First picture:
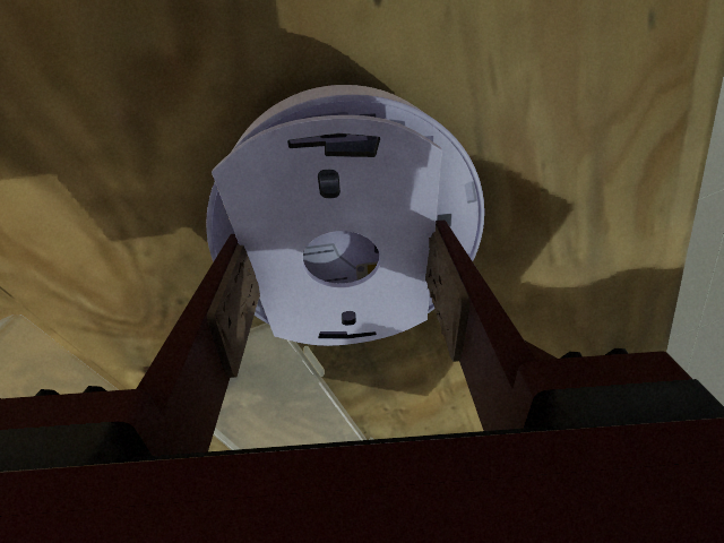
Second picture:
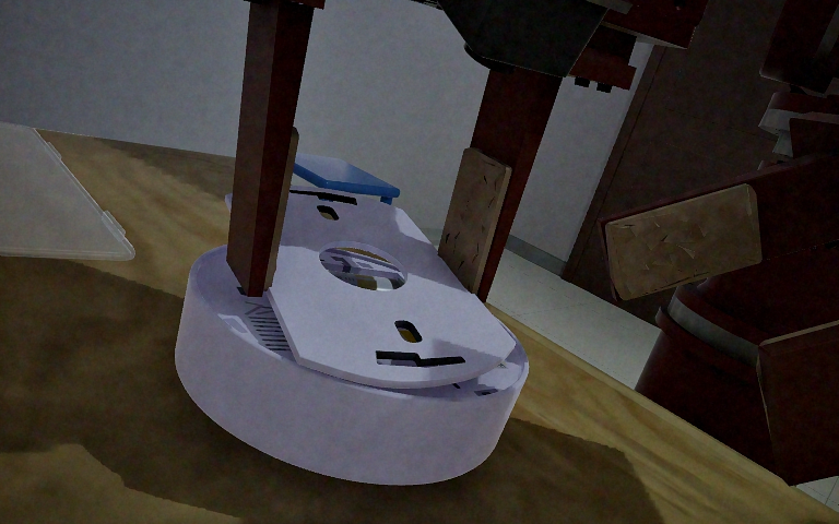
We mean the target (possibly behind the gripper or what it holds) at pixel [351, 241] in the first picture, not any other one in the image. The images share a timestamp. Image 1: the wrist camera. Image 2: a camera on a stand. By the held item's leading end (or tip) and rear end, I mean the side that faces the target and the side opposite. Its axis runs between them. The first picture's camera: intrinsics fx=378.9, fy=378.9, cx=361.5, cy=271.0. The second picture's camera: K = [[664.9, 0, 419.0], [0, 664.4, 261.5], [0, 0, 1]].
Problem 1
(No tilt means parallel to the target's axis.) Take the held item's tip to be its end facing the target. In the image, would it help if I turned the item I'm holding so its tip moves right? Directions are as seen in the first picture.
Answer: No

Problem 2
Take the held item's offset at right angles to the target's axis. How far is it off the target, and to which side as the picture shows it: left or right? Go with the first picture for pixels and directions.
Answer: 4.7 mm to the left

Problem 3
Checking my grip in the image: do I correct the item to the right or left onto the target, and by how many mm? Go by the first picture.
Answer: Right, 4.7 mm

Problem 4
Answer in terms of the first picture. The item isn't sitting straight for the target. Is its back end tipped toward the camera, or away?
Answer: Away

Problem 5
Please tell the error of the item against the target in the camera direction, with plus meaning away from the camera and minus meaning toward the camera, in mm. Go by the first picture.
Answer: -1.3 mm

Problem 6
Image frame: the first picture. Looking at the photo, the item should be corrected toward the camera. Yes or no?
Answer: No
